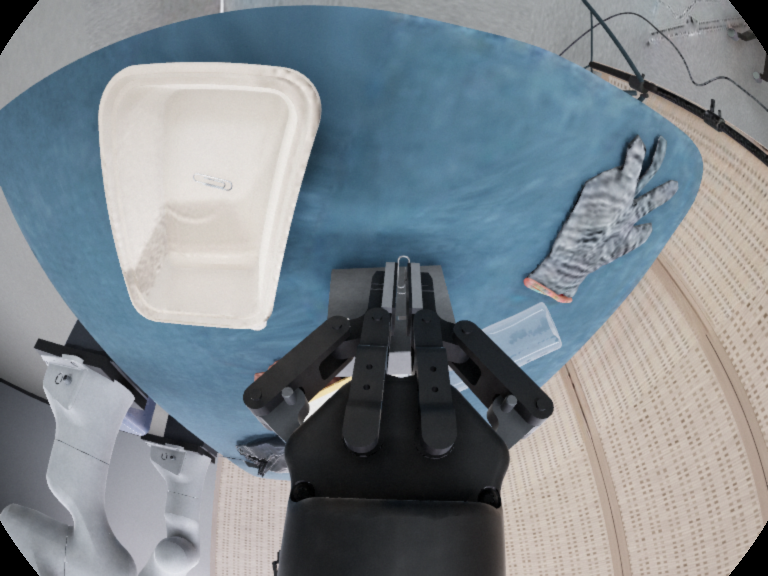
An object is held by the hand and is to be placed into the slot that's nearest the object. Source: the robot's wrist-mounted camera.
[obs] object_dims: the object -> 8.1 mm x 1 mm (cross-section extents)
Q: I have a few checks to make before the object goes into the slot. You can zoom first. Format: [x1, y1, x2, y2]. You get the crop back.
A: [350, 230, 450, 330]
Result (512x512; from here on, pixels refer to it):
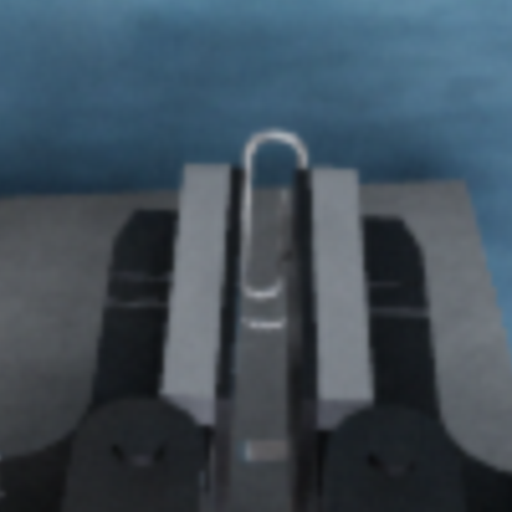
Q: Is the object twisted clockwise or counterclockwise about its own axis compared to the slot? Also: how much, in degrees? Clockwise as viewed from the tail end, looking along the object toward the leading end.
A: Clockwise, 7 degrees
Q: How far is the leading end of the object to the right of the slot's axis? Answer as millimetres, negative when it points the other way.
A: -4.0
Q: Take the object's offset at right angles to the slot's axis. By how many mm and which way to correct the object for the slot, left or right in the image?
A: 4.0 mm right
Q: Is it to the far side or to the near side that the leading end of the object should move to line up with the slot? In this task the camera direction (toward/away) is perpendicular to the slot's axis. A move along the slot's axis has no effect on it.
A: Far side
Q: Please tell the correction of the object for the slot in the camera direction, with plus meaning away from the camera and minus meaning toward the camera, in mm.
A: +2.0 mm
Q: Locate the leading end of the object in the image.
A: [261, 327]
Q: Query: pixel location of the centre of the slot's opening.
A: [284, 449]
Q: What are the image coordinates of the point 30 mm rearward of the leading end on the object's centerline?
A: [272, 131]
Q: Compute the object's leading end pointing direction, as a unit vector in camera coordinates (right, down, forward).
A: [0.00, 0.72, 0.69]
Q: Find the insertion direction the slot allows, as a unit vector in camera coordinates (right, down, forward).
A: [0.00, 0.69, 0.73]
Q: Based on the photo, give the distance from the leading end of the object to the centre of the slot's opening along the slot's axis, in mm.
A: 26.2 mm
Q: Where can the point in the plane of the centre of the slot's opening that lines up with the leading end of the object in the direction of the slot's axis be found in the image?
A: [254, 459]
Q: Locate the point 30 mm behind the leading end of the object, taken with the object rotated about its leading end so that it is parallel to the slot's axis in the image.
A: [271, 140]
